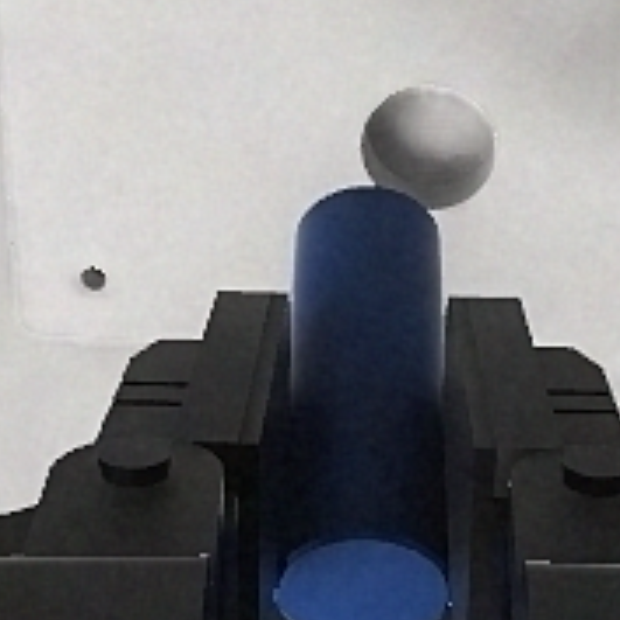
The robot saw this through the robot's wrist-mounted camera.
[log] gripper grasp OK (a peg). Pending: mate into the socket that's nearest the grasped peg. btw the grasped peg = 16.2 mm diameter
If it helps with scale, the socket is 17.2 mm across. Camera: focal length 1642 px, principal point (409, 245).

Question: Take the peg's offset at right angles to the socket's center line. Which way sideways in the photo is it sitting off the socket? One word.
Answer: left

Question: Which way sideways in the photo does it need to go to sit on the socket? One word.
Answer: right

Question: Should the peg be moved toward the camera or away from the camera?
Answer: away from the camera

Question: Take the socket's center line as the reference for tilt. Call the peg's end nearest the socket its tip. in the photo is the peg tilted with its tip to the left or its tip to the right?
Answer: left

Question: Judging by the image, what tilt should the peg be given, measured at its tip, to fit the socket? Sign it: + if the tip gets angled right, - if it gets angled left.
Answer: 5.8°

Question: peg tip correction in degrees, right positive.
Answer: 5.8

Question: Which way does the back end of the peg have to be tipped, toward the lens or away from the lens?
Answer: Toward the lens

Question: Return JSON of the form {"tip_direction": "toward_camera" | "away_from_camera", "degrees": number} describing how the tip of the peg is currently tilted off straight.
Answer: {"tip_direction": "toward_camera", "degrees": 12.4}

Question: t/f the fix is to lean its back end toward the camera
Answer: true
